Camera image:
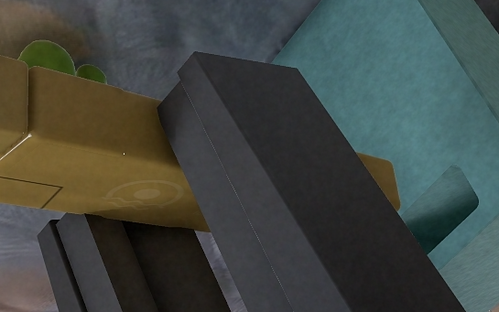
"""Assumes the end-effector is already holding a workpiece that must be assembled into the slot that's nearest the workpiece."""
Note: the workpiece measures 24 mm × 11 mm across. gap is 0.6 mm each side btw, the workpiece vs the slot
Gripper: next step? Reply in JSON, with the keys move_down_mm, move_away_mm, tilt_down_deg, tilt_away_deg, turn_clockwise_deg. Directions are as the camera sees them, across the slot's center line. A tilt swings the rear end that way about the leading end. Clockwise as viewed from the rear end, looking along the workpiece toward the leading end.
{"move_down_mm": -0.4, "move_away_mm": 0.2, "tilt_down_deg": 1, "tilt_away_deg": 2, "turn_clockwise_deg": -18}
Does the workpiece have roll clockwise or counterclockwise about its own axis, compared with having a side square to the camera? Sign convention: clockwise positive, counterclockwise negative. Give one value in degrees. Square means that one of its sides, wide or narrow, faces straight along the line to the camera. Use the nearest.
-29
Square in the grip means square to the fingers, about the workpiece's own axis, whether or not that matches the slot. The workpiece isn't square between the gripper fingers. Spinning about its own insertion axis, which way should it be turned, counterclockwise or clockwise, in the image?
counterclockwise
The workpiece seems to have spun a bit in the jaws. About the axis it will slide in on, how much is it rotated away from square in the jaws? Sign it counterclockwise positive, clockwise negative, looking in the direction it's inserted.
-15°
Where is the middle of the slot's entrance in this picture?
(431, 218)
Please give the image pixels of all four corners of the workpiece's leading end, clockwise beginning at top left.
(312, 201), (395, 158), (405, 210), (319, 250)
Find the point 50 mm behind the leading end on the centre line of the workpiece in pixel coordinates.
(143, 163)
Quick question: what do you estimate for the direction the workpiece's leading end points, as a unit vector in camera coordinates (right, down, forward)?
[0.69, 0.22, 0.69]
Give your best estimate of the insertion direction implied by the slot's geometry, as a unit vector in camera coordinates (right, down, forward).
[0.71, 0.21, 0.67]
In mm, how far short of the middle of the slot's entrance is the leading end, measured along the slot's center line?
23.2 mm
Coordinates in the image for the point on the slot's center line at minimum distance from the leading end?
(356, 204)
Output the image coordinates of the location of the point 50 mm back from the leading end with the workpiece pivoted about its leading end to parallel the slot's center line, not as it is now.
(137, 165)
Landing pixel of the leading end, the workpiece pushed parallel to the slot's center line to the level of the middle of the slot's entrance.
(431, 219)
